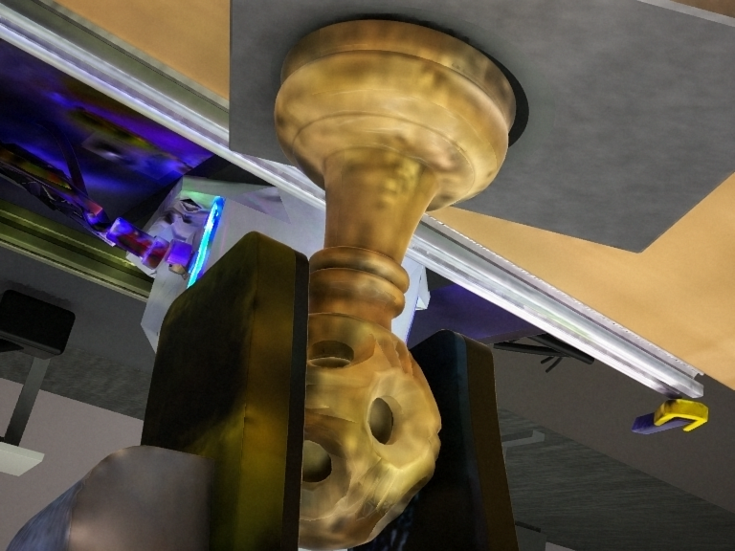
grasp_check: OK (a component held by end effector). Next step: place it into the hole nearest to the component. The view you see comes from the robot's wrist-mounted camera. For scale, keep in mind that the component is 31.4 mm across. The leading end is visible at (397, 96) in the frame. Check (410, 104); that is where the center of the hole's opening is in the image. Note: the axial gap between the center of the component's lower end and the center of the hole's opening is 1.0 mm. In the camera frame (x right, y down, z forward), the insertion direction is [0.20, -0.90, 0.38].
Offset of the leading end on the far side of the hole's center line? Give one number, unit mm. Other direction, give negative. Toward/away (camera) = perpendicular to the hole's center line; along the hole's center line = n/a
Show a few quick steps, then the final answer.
Leading end at (397, 96), hole at (410, 104)
Gap along the axis ≈ 1.0 mm
Pushed straight in, it lands at (399, 90)
Its miss has a component of 10.5 px toward the camera
Scale that way ≈ 4.25 px/mm
Offset = 10.5 / 4.25 = 2.5 mm
Answer: -2.5

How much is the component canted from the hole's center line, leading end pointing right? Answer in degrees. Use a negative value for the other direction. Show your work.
Leading end at (397, 96)
50 mm back along its center line: (319, 466)
If it were straight, that would be at (315, 466)
The difference has a component of 3.8 px right
At about 9.0 px/mm, that's 3.8 / 9.0 = 0.4 mm
Its tail end leans asin(0.4 / 50) = 0° that way
Answer: 0

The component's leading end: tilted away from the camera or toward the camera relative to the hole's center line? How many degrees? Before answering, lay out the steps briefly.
If it were straight, the component would be seen about 56° from end-on
It's seen about 55° from end-on
Its tail end leans 56 - 55 = 1° toward the camera, so its leading end points away from the camera
Answer: away, 1°

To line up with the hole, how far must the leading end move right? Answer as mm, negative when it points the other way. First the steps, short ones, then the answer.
Leading end at (397, 96), hole at (410, 104)
Gap along the axis ≈ 1.0 mm
Pushed straight in, it lands at (399, 90)
Its miss has a component of 13.7 px left
Scale that way ≈ 7.41 px/mm
Offset = 13.7 / 7.41 = 1.8 mm
Answer: 1.8

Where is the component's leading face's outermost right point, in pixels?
(513, 121)

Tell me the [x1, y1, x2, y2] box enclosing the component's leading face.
[282, 16, 516, 160]

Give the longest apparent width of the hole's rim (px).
237 px

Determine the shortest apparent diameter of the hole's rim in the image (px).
135 px

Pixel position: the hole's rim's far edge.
(396, 162)

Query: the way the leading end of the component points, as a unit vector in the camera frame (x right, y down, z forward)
[0.19, -0.90, 0.39]
